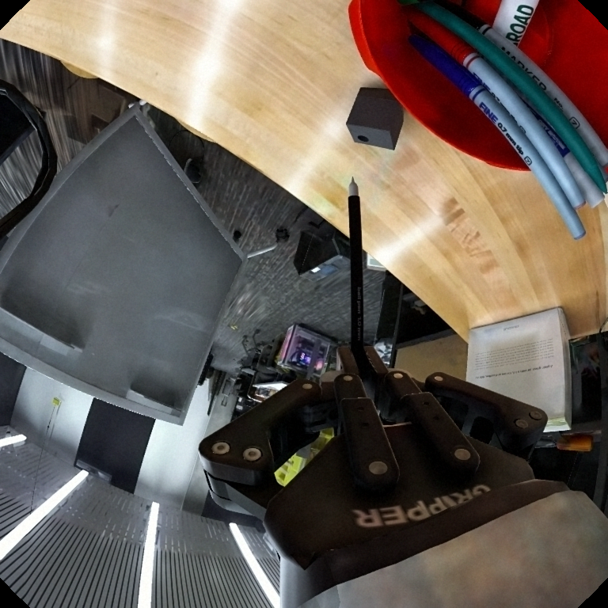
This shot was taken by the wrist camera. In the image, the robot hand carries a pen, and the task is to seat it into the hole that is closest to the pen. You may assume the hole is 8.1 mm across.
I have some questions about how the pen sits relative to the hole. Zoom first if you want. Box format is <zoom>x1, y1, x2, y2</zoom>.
<zoom>280, 110, 400, 230</zoom>
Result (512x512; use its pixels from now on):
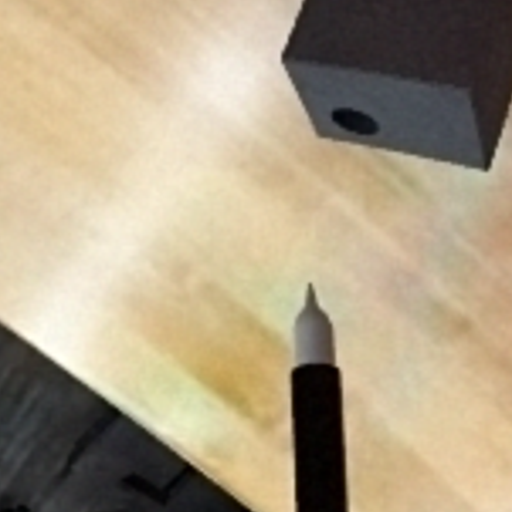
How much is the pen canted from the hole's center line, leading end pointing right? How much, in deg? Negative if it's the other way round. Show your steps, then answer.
Leading end at [310, 283]
30 mm back along its center line: [320, 468]
If it were straight, that would be at [244, 464]
The difference has a component of 71.5 px right
At about 7.02 px/mm, that's 71.5 / 7.02 = 10.2 mm
Its tail end leans asin(10.2 / 30) = 20° that way, so its leading end points left
So: -20
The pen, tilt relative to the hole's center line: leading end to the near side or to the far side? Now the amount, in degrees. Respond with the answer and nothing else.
11° to the far side
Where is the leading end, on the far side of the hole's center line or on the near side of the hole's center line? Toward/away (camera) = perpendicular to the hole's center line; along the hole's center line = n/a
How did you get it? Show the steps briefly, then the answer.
Leading end at [310, 283], hole at [355, 121]
Gap along the axis ≈ 31.7 mm
Pushed straight in, it lands at [371, 112]
Its miss has a component of 14.1 px to the near side
Scale that way ≈ 2.81 px/mm
Offset = 14.1 / 2.81 = 5.0 mm
So: Near side
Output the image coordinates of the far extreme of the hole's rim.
[351, 132]
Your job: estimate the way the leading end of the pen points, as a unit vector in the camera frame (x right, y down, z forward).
[0.00, -1.00, 0.05]
